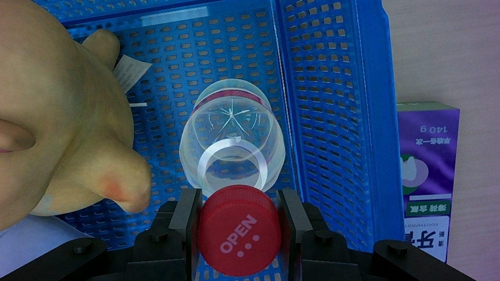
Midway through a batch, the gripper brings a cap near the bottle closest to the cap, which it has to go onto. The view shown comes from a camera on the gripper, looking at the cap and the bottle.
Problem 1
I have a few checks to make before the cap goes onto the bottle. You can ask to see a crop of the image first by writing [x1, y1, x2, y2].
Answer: [160, 91, 350, 281]
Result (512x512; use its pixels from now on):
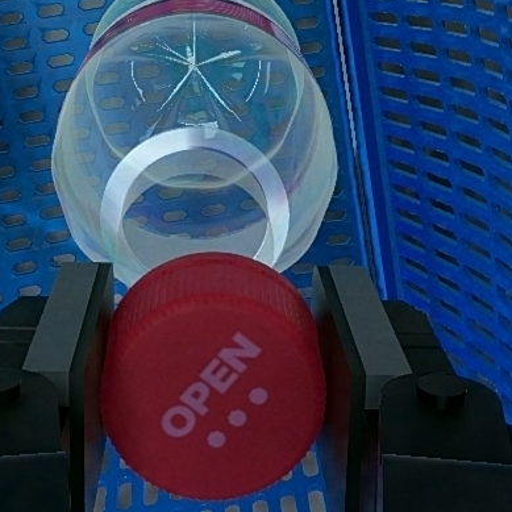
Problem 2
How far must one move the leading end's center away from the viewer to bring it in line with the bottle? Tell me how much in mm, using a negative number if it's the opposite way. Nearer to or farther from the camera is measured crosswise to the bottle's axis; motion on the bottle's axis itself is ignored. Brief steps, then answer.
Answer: Leading end at (212, 352), bottle at (195, 220)
Gap along the axis ≈ 40.8 mm
Pushed straight on, it lands at (209, 249)
Its miss has a component of 29.7 px away from the viewer
Scale that way ≈ 5.6 px/mm
Offset = 29.7 / 5.6 = 5.3 mm
Answer: -5.3
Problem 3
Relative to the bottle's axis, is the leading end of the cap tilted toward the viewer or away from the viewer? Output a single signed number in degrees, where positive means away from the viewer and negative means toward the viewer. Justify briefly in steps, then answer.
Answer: If it were straight, the cap would be seen about 25° from end-on
It's seen about 25° from end-on
Its rear end leans 25 - 25 = 0°
Answer: 0
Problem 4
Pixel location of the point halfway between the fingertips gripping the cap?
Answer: (212, 349)
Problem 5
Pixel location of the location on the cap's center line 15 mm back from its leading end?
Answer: (213, 404)
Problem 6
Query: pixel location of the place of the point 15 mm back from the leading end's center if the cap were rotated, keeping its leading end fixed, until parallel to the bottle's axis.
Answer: (214, 404)
